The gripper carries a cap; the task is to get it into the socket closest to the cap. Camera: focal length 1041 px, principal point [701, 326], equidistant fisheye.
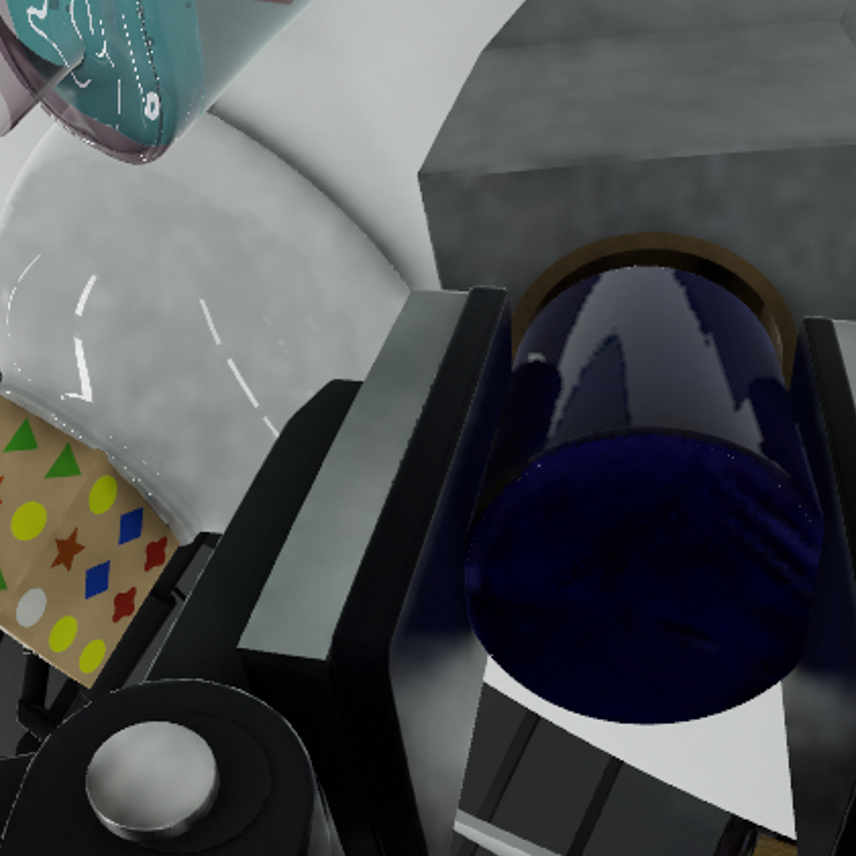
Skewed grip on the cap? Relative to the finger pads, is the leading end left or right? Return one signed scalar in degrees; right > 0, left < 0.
-2

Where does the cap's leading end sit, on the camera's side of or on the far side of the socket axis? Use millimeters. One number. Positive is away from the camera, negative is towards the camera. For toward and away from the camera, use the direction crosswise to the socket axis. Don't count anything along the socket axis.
-9.0

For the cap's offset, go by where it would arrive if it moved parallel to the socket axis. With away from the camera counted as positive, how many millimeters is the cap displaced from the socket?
-9.0 mm

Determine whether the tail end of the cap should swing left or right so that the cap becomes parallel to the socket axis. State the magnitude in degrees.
0 degrees

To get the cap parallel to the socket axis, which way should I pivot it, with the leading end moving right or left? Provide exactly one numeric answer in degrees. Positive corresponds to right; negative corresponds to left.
0

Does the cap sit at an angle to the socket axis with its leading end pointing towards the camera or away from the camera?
Away

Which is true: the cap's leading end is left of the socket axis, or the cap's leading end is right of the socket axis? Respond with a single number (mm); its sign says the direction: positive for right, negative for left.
-0.5

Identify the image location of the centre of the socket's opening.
[652, 364]

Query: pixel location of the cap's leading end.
[646, 390]

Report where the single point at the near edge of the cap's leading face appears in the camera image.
[646, 264]

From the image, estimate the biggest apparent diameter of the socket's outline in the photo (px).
259 px

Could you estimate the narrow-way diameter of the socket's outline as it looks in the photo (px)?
215 px

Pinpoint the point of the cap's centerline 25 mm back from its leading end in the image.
[648, 579]

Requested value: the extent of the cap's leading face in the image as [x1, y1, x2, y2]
[512, 264, 780, 503]

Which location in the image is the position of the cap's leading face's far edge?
[646, 503]

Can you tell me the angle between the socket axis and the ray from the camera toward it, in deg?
34 degrees

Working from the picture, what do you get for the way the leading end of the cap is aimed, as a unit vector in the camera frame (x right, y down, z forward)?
[-0.05, -0.41, 0.91]

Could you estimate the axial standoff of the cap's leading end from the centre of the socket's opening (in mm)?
17.2 mm

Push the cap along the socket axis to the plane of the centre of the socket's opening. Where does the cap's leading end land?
[647, 287]
